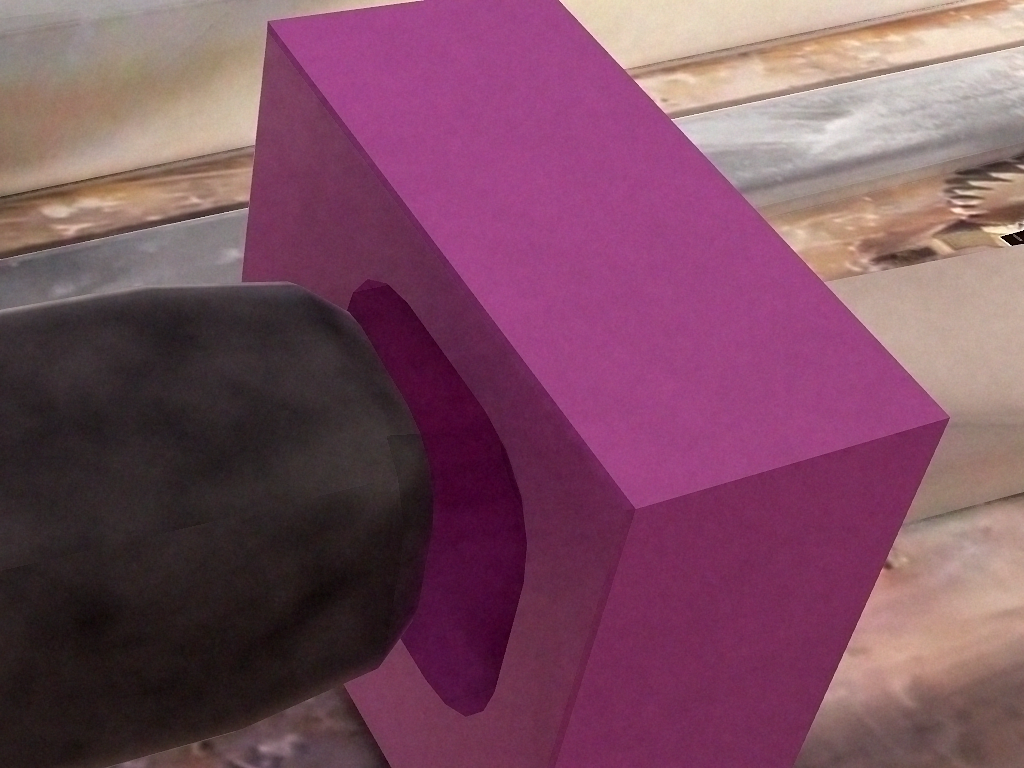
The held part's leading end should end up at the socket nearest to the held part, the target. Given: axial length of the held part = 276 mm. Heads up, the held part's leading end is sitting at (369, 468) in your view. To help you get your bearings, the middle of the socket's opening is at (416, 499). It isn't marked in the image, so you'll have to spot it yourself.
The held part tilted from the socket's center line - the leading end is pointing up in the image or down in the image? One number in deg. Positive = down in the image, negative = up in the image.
2
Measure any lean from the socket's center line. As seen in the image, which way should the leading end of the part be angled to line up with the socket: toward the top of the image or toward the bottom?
top
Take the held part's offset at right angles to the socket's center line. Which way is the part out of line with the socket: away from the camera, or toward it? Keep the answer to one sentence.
It is out of line toward the camera.
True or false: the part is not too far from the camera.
True
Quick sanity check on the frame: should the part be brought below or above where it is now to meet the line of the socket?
Below
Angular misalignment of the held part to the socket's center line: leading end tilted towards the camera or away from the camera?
Towards
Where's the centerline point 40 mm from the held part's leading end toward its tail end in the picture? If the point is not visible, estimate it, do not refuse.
(110, 527)
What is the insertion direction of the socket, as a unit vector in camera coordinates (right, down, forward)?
[0.86, -0.21, 0.46]
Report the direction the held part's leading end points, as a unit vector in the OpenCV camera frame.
[0.89, -0.19, 0.41]
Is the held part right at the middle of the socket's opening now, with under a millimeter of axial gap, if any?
No
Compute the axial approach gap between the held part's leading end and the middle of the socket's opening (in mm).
12.8 mm
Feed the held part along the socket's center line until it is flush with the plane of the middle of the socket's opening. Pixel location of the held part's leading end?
(444, 448)
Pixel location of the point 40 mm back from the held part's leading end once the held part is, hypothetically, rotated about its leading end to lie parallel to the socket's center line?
(116, 533)
